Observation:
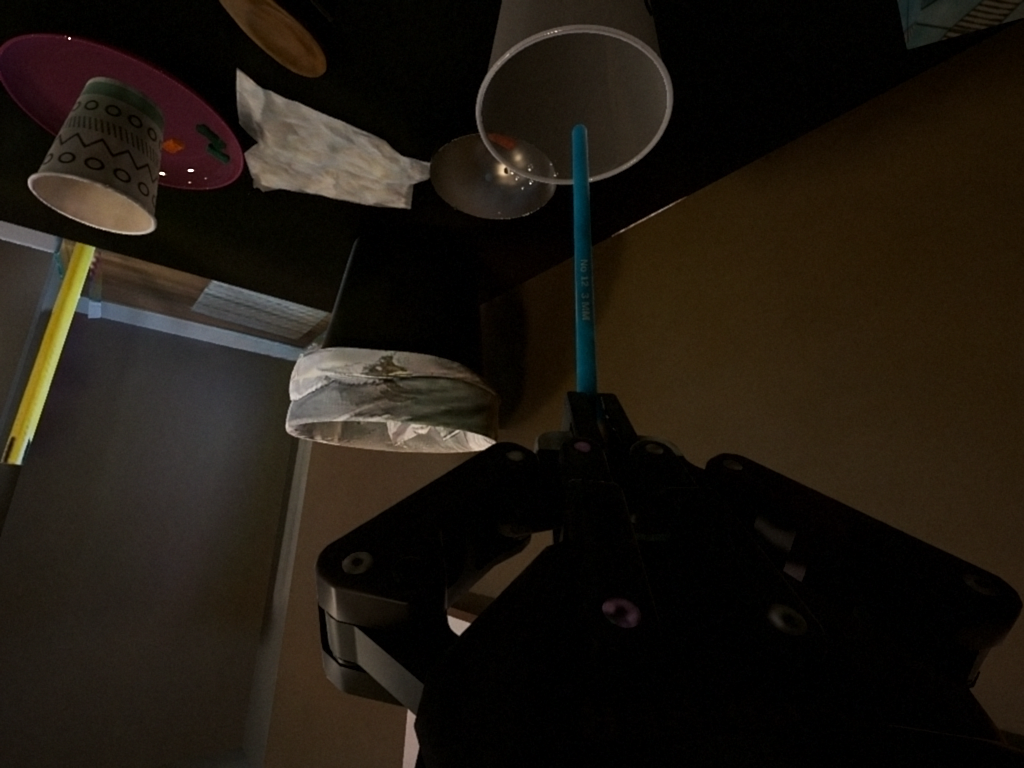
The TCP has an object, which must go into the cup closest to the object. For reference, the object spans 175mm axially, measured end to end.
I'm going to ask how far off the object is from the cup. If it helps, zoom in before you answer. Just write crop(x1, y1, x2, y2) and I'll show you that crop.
crop(360, 0, 760, 400)
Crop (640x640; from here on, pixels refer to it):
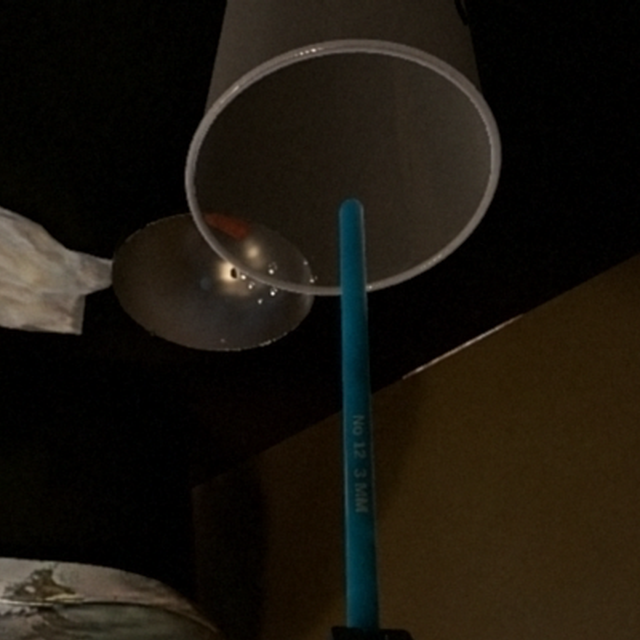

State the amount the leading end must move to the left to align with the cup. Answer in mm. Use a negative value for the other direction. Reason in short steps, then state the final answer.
Leading end at (351, 208), cup at (339, 194)
Gap along the axis ≈ 5.8 mm
Pushed straight in, it lands at (351, 193)
Its miss has a component of 12.0 px to the right
Scale that way ≈ 3.18 px/mm
Offset = 12.0 / 3.18 = 3.8 mm
=> 3.8

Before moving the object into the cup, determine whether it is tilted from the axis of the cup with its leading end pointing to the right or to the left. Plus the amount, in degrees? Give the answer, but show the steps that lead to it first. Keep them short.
Leading end at (351, 208)
50 mm back along its center line: (354, 321)
If it were straight, that would be at (350, 347)
The difference has a component of 3.8 px to the right
At about 3.46 px/mm, that's 3.8 / 3.46 = 1.1 mm
Its tail end leans asin(1.1 / 50) = 1° that way, so its leading end points to the left
=> left, 1 degree

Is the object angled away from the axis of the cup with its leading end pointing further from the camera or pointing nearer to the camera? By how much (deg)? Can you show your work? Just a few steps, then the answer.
If it were straight, the object would be seen about 47° from end-on
It's seen about 35° from end-on
Its tail end leans 47 - 35 = 12° nearer to the camera, so its leading end points further from the camera
=> further, 12 degrees
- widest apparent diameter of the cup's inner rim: 301 px
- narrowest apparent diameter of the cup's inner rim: 235 px
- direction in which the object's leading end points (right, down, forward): [0.05, -0.89, 0.46]
